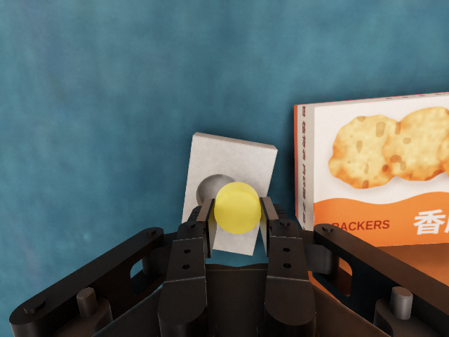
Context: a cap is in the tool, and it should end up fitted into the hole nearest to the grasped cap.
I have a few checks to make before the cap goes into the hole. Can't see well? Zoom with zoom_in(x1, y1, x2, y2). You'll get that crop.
zoom_in(130, 130, 290, 290)
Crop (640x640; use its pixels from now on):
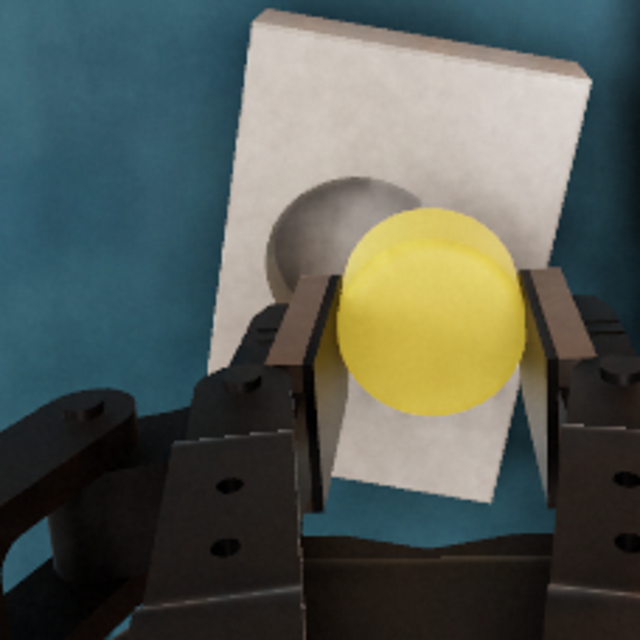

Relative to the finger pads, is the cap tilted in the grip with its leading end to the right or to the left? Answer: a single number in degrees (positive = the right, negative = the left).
-1

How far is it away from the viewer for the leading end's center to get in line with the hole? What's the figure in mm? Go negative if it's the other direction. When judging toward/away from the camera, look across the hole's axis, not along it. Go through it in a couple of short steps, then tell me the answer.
Leading end at [430, 291], hole at [358, 266]
Gap along the axis ≈ 11.6 mm
Pushed straight in, it lands at [429, 265]
Its miss has a component of 6.0 px toward the viewer
Scale that way ≈ 4.88 px/mm
Offset = 6.0 / 4.88 = 1.2 mm
Answer: 1.2
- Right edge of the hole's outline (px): [452, 273]
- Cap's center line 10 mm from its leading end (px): [430, 314]
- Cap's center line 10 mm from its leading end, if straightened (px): [430, 317]
